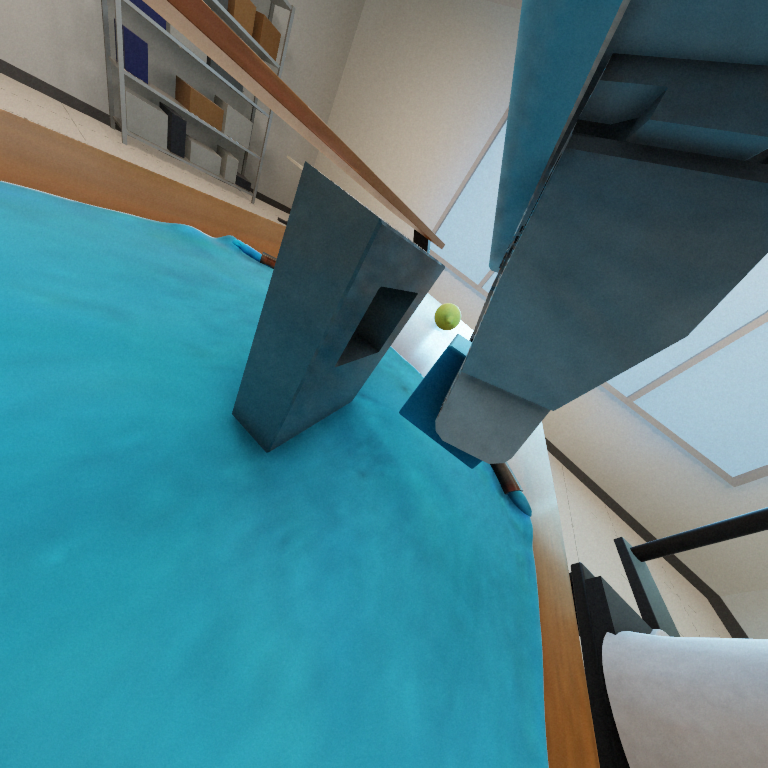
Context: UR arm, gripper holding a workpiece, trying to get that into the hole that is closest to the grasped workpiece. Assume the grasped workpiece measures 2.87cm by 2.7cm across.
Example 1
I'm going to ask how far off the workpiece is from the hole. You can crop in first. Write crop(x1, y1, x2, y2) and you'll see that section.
crop(250, 230, 500, 480)
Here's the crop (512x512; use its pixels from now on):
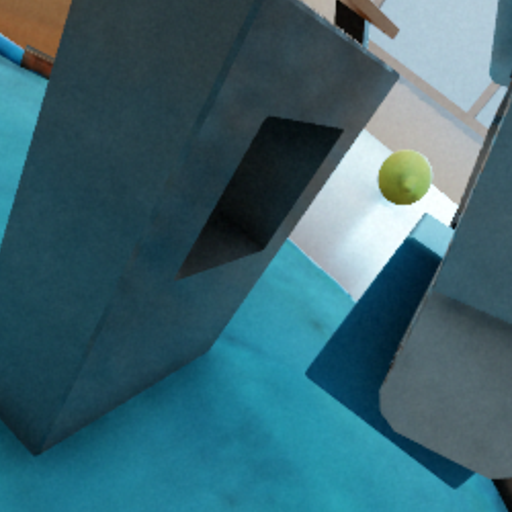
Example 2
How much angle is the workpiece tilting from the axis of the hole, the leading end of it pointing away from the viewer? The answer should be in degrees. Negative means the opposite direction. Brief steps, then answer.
If it were straight, the workpiece would be seen about 87° from end-on
It's seen about 90° from end-on
Its rear end leans 90 - 87 = 3° away from the viewer, so its leading end points toward the viewer
Final answer: -3
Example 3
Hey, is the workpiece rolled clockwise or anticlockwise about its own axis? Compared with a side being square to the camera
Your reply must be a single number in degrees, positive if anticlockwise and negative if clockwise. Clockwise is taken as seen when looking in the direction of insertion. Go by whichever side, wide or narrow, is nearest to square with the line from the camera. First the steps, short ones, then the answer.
Across its leading end, its midline runs from (326, 342) to (418, 220)
Square to the camera, that would run from (321, 348) to (418, 220)
So it's rolled about 18° anticlockwise
Final answer: 18
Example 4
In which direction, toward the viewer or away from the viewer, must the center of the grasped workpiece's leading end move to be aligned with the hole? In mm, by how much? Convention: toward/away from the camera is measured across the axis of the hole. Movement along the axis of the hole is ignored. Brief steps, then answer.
Leading end at (368, 286), hole at (264, 200)
Gap along the axis ≈ 23.3 mm
Pushed straight in, it lands at (270, 200)
Its miss has a component of 4.4 px away from the viewer
Scale that way ≈ 1.88 px/mm
Offset = 4.4 / 1.88 = 2.3 mm
Final answer: 2.3 mm toward
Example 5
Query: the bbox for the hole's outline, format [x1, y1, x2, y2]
[171, 115, 345, 282]
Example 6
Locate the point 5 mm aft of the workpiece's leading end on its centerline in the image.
(392, 303)
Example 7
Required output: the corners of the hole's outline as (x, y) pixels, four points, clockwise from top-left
(266, 115), (345, 129), (263, 250), (171, 282)
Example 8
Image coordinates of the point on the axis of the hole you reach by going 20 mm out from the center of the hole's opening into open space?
(351, 275)
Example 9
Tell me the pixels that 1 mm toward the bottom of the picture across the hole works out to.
5.8
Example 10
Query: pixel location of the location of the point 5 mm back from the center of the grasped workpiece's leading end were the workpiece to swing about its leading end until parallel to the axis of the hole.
(391, 306)
